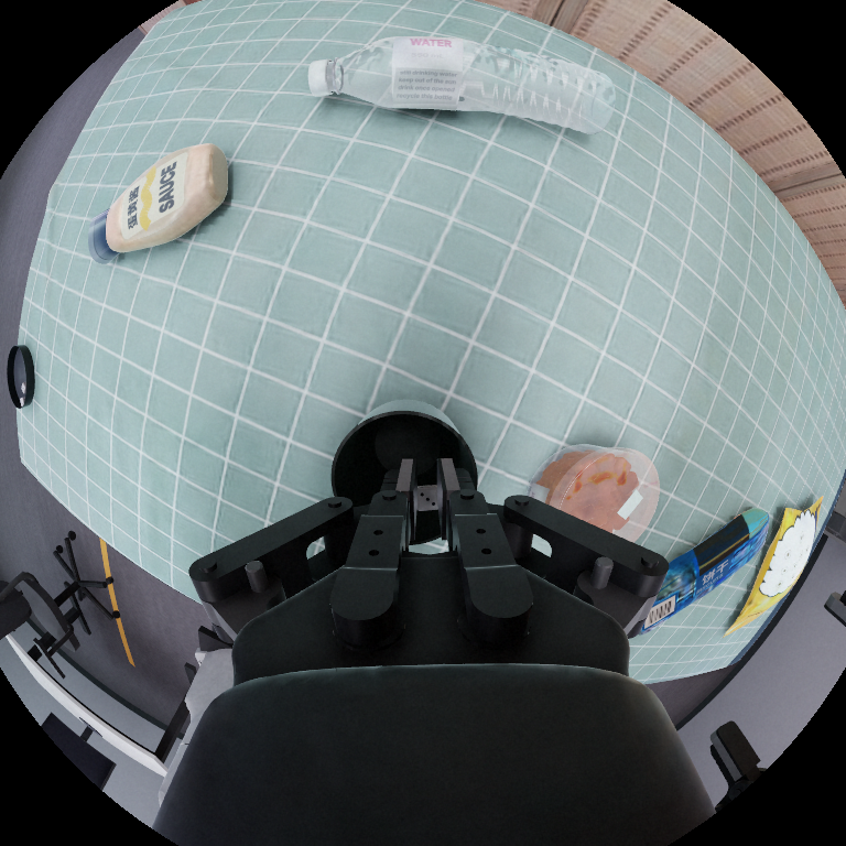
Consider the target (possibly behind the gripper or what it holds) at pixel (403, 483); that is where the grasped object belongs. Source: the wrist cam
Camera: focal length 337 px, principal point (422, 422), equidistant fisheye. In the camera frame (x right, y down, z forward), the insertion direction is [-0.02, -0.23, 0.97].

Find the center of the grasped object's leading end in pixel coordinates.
(427, 496)
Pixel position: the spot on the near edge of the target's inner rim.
(404, 413)
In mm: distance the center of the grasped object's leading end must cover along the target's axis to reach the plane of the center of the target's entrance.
4.7 mm
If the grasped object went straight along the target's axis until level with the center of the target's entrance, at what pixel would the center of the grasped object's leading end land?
(427, 492)
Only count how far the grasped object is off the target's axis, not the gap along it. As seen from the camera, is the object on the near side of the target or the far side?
far
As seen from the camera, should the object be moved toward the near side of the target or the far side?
near
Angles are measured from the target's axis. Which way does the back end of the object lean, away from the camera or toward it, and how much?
Toward the camera, 18 degrees.
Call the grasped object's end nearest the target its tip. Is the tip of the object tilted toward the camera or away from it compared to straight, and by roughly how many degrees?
Away from the camera, 18°
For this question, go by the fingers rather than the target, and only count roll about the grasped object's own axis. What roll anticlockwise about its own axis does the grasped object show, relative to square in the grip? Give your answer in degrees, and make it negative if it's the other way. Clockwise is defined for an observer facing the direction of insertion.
4
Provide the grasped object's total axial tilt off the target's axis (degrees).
18°
